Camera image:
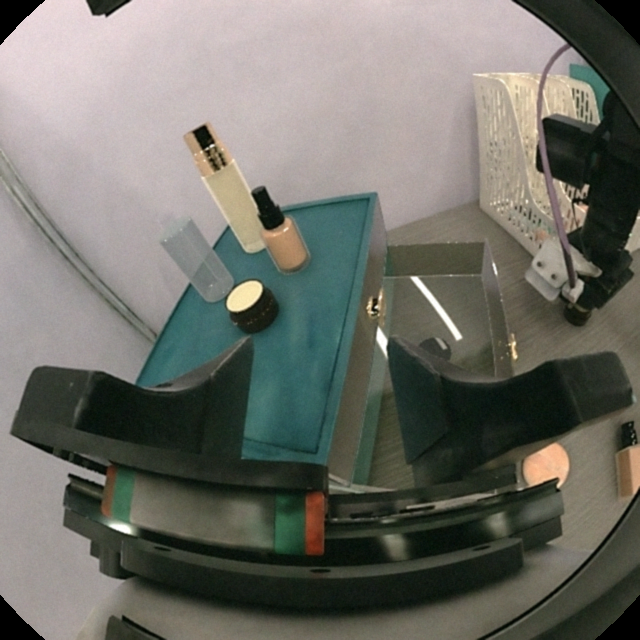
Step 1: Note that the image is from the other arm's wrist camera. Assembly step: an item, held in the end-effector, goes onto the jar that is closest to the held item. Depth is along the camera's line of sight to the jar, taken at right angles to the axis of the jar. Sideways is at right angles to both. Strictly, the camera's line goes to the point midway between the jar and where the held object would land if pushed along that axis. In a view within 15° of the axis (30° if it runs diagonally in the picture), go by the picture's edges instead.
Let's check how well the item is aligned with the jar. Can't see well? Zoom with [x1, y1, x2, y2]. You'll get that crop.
[540, 250, 640, 350]
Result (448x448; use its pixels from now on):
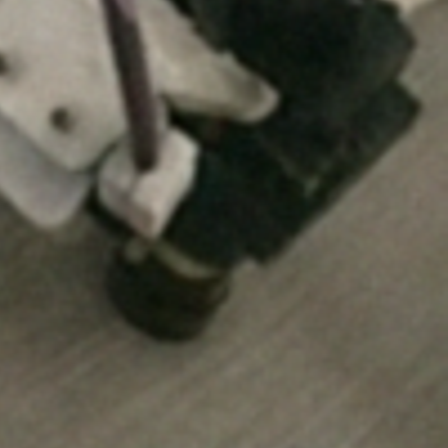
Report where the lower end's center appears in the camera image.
(198, 215)
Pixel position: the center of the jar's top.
(187, 232)
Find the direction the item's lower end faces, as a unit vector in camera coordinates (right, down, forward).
[0.23, 0.63, 0.74]
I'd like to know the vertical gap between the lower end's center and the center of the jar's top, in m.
0.005 m
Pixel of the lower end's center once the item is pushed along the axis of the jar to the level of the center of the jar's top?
(193, 226)
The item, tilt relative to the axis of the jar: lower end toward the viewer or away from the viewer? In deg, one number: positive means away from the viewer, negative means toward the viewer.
-5
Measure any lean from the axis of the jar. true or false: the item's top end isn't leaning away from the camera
false
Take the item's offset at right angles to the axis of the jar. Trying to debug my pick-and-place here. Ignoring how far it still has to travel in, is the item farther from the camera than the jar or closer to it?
Farther
